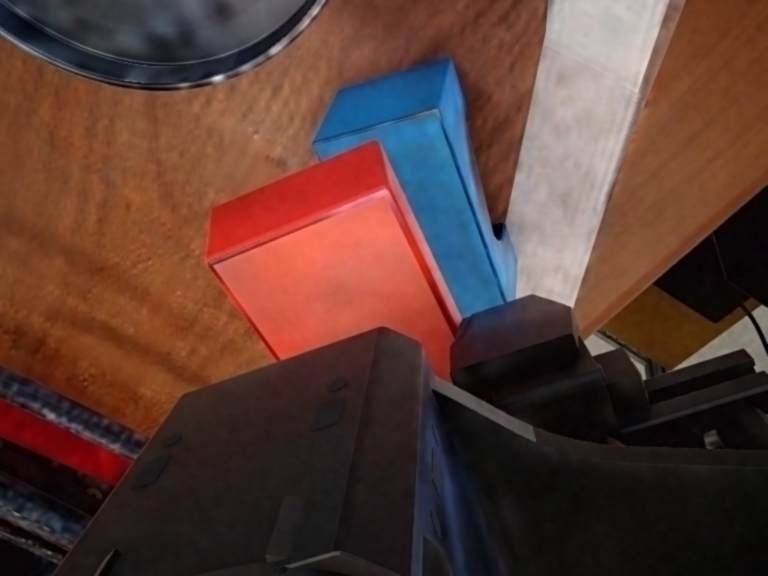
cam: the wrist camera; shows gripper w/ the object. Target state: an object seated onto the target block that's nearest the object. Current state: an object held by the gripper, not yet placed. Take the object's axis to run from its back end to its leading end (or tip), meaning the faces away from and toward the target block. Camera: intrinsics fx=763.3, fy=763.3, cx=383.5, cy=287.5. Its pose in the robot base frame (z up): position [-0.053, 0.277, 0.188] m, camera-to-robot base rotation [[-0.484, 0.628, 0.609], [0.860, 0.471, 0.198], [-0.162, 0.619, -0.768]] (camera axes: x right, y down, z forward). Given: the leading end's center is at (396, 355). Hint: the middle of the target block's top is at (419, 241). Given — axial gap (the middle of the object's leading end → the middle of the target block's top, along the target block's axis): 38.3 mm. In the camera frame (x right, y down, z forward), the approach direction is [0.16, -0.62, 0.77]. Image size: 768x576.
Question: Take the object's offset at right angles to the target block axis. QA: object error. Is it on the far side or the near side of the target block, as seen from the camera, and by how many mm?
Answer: Near side, 0.7 mm

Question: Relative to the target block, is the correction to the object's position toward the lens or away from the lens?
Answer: Away from the lens

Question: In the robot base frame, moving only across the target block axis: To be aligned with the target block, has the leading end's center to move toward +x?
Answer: Yes

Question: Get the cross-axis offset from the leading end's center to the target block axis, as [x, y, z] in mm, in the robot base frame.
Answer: [0.8, -0.2, 0.0]

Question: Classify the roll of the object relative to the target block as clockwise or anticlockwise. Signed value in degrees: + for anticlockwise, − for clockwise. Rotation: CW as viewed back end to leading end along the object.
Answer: 1

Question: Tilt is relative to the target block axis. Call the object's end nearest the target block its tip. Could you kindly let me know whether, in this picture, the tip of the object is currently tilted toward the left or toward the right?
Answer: The tip is tilted toward the left.

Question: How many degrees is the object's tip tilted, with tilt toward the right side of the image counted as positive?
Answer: -16°

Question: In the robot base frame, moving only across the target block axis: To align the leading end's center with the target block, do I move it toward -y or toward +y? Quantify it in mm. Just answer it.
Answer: -y, 0.2 mm

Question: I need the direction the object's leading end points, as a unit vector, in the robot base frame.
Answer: [0.13, -0.24, -0.96]

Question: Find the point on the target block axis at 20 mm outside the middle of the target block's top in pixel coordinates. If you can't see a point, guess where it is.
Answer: (406, 296)

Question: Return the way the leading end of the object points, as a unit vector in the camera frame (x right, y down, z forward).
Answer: [-0.12, -0.63, 0.77]

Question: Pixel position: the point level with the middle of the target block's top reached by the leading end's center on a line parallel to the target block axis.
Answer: (421, 239)

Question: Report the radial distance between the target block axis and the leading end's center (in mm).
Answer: 0.8 mm
